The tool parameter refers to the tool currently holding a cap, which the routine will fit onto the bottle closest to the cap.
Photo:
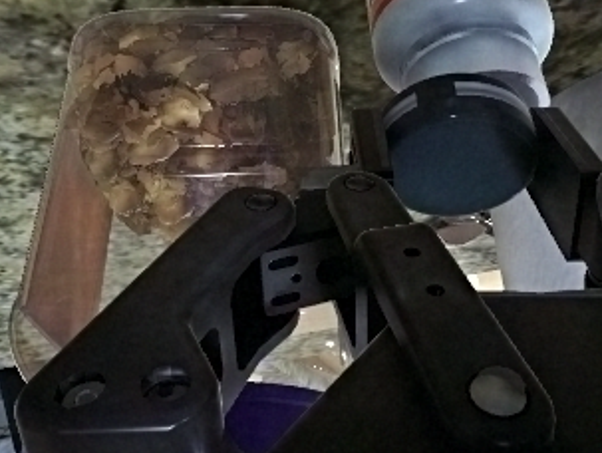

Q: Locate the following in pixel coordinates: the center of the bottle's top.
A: (479,114)

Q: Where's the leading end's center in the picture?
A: (451,129)

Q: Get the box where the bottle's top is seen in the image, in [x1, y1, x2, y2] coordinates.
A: [410, 70, 549, 153]

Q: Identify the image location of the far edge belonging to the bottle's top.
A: (485,150)

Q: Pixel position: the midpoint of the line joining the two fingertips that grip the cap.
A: (451,140)

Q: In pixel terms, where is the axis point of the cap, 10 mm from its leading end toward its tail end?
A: (457,158)

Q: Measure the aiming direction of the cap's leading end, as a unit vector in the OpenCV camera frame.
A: [0.00, -0.70, 0.71]

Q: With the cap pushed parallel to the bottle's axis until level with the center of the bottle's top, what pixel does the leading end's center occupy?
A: (447,110)

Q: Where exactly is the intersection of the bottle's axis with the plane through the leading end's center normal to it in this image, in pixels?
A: (483,133)

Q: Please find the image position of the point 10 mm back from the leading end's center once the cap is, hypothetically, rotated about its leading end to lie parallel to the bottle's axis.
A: (458,162)

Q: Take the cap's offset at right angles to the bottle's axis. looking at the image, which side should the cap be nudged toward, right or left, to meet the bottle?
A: right

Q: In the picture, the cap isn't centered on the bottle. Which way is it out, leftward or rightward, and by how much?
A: Leftward, 8 mm

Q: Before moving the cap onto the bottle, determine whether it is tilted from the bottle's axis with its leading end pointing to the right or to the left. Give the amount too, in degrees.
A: 0°

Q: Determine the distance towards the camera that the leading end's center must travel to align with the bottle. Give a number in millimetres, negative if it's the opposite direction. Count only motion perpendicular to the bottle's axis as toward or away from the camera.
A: -5

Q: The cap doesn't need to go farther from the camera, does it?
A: Yes, it does.

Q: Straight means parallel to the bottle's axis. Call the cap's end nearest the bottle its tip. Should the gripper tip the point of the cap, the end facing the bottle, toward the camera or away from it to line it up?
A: Toward the camera

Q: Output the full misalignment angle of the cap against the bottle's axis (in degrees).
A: 10°
